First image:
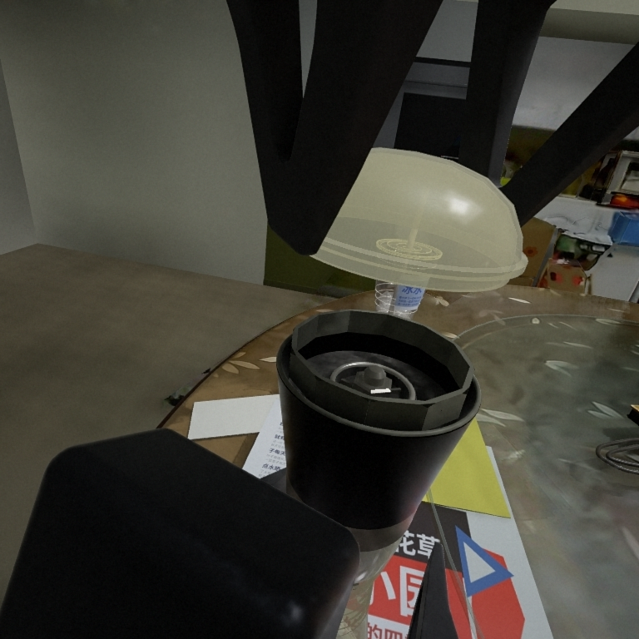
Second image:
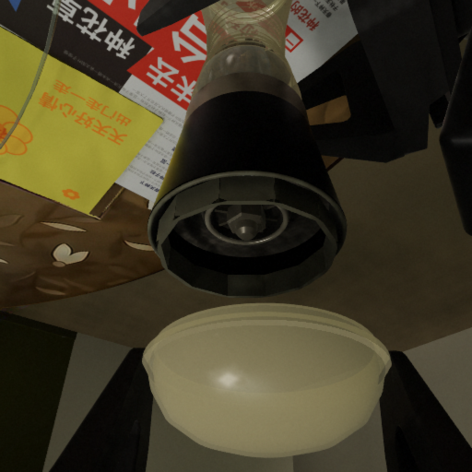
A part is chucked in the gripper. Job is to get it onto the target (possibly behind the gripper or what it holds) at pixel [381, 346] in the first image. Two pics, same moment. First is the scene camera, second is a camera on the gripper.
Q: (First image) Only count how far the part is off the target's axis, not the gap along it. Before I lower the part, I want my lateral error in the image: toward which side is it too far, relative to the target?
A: The left.

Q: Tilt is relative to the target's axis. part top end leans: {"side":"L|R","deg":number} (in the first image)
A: {"side":"R","deg":3}

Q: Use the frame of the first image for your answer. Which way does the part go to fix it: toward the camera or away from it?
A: Away from the camera, 3.5 mm.

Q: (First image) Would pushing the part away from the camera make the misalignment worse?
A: No

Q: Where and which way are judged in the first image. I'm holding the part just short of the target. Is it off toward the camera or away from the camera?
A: It's off toward the camera.

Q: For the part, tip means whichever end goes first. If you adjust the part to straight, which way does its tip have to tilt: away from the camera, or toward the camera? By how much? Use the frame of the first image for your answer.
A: Toward the camera, 2 degrees

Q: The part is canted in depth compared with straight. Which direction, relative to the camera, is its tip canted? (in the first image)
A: Away from the camera

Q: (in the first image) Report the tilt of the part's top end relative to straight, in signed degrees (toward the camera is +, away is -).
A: +2°
